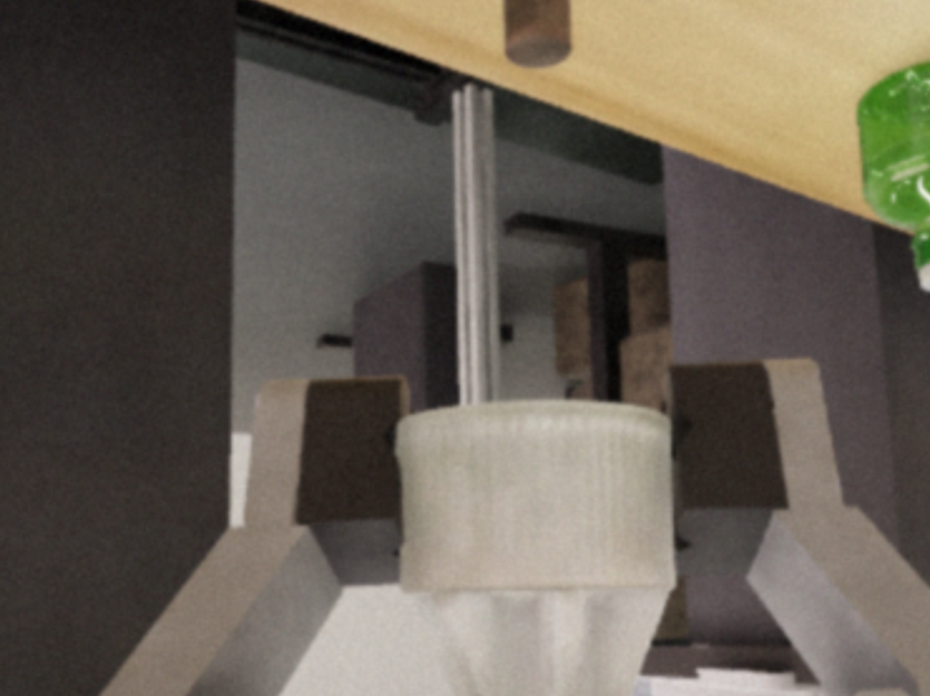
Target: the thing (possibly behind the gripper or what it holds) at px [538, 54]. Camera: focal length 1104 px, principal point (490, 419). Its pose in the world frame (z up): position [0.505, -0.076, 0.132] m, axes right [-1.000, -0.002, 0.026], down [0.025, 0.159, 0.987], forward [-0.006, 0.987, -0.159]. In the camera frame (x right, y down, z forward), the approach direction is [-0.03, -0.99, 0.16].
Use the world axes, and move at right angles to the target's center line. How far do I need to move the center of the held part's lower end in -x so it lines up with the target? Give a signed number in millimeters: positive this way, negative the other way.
1.6
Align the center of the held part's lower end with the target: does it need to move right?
Yes
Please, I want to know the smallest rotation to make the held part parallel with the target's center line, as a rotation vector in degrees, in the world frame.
[0, 0, 0]
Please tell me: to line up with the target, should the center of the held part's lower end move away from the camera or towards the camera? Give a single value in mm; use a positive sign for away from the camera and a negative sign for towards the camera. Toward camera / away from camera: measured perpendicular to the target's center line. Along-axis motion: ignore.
-8.1
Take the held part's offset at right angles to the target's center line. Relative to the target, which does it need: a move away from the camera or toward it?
toward
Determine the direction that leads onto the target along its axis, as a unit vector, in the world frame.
[0.00, 0.00, -1.00]
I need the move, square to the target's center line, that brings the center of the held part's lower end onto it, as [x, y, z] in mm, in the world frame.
[-1.6, -8.2, 0.0]
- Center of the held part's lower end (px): (531, 424)
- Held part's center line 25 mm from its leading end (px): (540, 671)
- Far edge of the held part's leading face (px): (532, 444)
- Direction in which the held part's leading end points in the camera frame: [-0.03, -0.99, 0.17]
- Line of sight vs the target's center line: 63 degrees
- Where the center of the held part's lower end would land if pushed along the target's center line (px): (520, 91)
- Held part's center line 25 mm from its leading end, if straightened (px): (539, 670)
